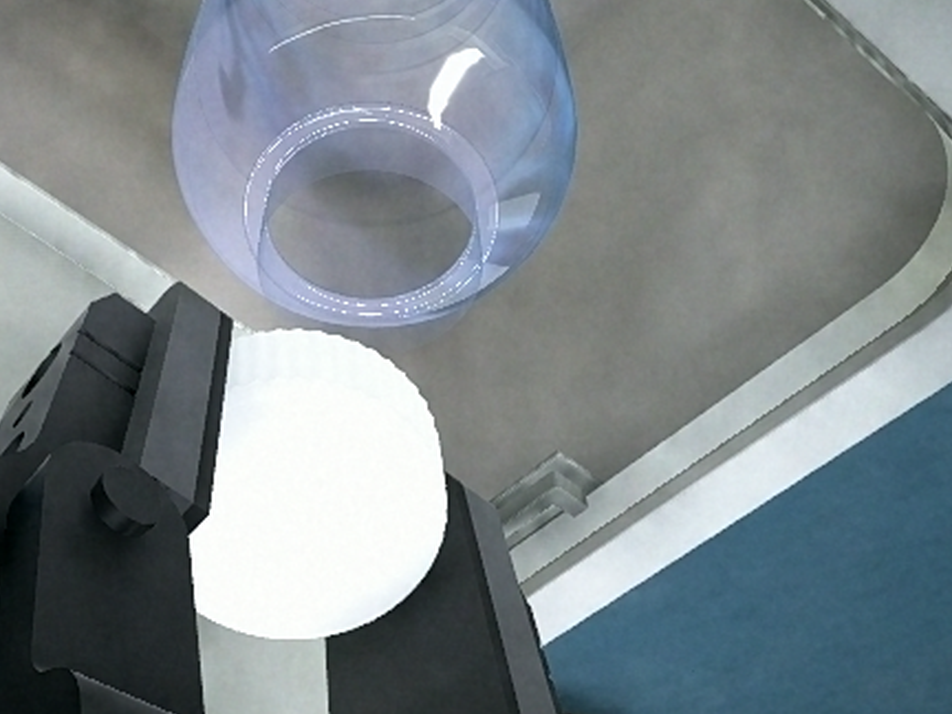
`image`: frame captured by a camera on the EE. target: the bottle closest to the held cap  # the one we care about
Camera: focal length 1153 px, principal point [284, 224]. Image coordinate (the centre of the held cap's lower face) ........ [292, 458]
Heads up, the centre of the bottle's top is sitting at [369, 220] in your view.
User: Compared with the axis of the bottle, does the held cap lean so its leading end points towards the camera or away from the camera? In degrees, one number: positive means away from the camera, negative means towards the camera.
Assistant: 11

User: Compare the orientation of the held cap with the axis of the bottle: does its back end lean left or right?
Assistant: Right

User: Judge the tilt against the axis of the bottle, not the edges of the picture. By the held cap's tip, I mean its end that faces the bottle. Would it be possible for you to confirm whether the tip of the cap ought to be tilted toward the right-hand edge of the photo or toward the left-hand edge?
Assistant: It ought to be tilted toward the right-hand edge.

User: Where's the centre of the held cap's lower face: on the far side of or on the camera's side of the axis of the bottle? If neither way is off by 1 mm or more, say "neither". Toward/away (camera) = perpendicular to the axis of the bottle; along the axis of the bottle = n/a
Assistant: Far side

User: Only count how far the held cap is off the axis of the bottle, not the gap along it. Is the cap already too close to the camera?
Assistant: No
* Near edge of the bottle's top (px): [378, 104]
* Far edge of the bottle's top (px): [362, 323]
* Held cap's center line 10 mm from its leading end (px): [291, 514]
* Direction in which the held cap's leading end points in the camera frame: [0.01, -0.38, 0.93]
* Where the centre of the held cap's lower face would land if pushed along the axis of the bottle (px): [305, 311]
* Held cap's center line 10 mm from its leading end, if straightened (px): [285, 529]
